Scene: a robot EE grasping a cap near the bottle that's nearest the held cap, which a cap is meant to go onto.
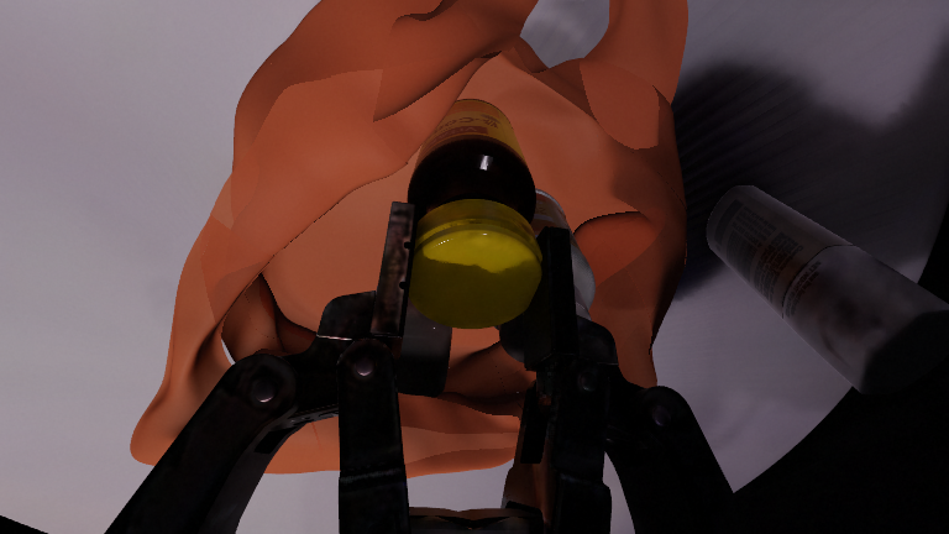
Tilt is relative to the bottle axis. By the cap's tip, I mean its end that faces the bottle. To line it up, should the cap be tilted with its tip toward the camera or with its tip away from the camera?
Tilt it 9.0° with its tip away from the camera.
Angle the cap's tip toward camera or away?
away
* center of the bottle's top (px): [473, 237]
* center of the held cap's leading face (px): [472, 254]
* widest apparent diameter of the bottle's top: 96 px
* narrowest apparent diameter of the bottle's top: 84 px
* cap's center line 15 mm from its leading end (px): [474, 289]
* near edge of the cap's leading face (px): [470, 198]
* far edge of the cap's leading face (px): [473, 298]
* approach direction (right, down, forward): [-0.02, -0.55, 0.84]
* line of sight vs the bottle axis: 29.1 degrees
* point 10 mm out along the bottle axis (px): [473, 253]
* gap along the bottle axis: 9.9 mm
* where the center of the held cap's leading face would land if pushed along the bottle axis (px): [471, 238]
